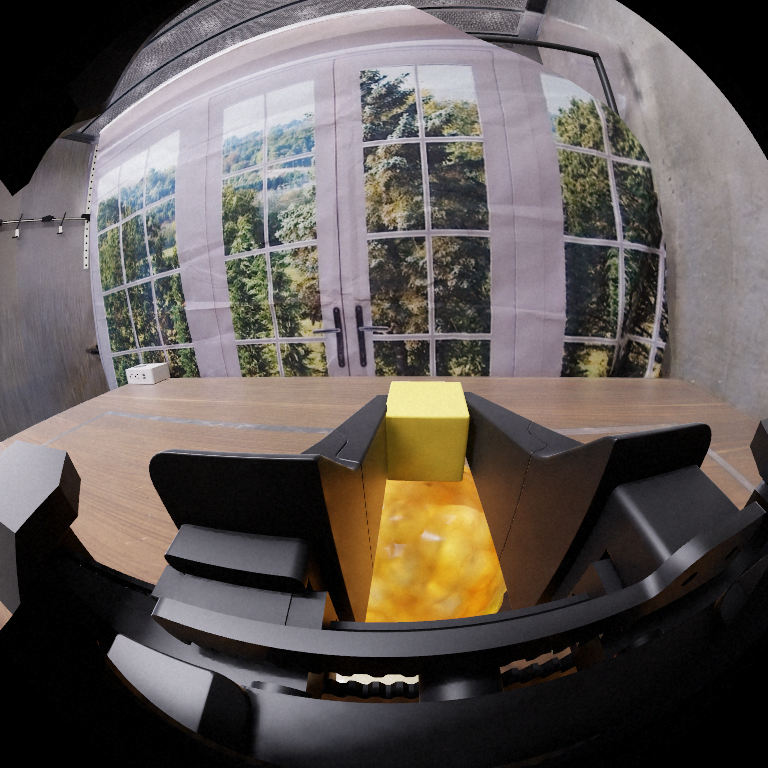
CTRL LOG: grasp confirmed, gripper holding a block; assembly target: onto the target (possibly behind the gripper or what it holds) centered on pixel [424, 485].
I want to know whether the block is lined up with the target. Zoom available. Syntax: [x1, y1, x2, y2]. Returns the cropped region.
[360, 370, 510, 520]
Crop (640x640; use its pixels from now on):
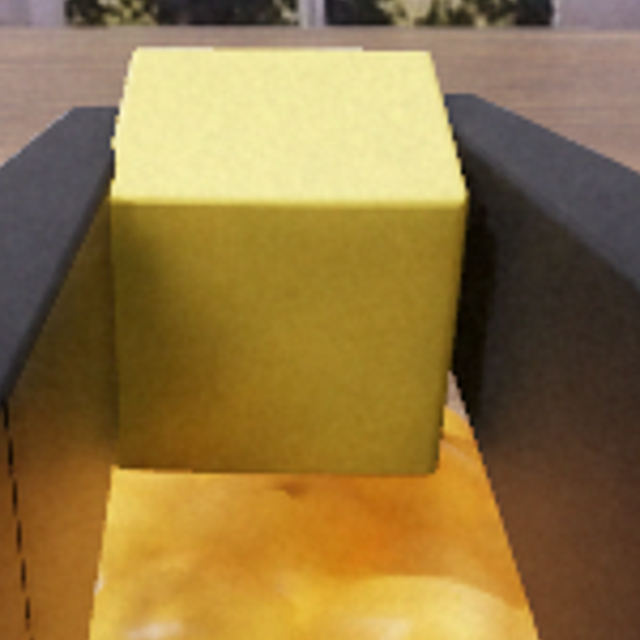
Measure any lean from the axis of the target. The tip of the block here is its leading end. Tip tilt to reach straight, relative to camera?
7° toward the camera.
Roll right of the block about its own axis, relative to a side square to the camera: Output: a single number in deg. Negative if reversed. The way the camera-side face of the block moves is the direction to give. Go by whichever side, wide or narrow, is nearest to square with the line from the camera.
1
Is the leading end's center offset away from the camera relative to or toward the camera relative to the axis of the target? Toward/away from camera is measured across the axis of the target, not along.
away
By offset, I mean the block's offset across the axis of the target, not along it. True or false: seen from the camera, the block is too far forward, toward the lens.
False
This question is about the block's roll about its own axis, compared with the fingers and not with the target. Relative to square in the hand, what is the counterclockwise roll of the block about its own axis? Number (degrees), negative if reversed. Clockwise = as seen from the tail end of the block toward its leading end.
-6
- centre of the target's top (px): (274, 493)
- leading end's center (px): (276, 380)
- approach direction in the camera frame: [0.05, 0.96, 0.29]
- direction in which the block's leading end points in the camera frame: [0.04, 0.91, 0.40]
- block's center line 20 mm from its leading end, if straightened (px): (276, 155)
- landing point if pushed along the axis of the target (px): (276, 474)
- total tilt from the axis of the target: 7°
